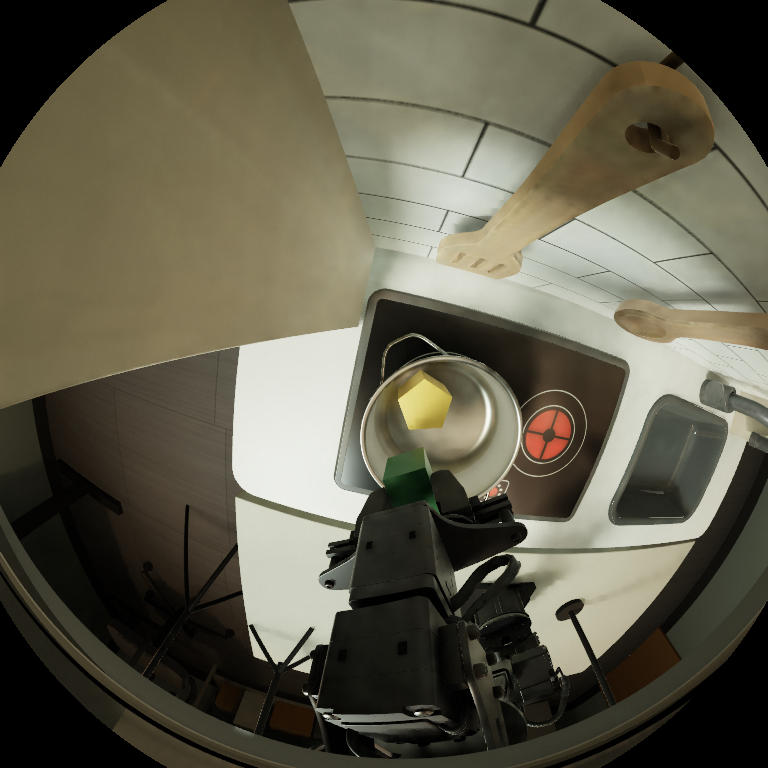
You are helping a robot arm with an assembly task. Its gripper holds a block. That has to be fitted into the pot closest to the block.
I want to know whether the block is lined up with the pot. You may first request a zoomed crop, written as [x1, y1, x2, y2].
[210, 290, 540, 620]
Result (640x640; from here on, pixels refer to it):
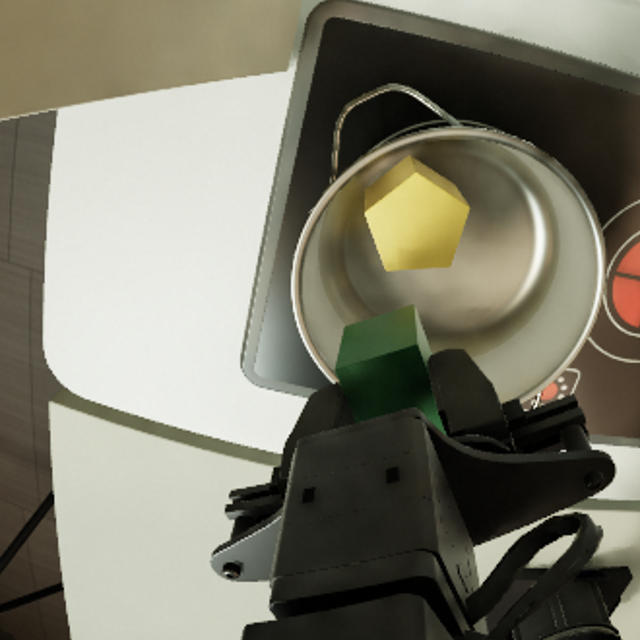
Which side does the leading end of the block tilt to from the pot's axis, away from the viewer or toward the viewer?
Away
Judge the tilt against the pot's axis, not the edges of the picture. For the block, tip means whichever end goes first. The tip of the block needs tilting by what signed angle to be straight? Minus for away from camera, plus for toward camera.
+5°
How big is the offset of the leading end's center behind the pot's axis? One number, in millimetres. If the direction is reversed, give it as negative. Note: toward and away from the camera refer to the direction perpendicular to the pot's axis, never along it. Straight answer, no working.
17.3
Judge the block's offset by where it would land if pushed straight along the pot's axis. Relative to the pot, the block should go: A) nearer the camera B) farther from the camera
A
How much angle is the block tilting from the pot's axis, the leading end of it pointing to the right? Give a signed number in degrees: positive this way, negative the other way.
1
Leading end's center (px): (396, 362)
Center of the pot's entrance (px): (454, 290)
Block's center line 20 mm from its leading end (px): (396, 387)
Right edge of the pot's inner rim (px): (599, 256)
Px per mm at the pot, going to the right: 2.7
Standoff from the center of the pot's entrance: 13.3 mm
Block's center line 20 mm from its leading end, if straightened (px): (398, 391)
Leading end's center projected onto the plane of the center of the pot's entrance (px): (395, 345)
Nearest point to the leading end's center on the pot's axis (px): (459, 305)
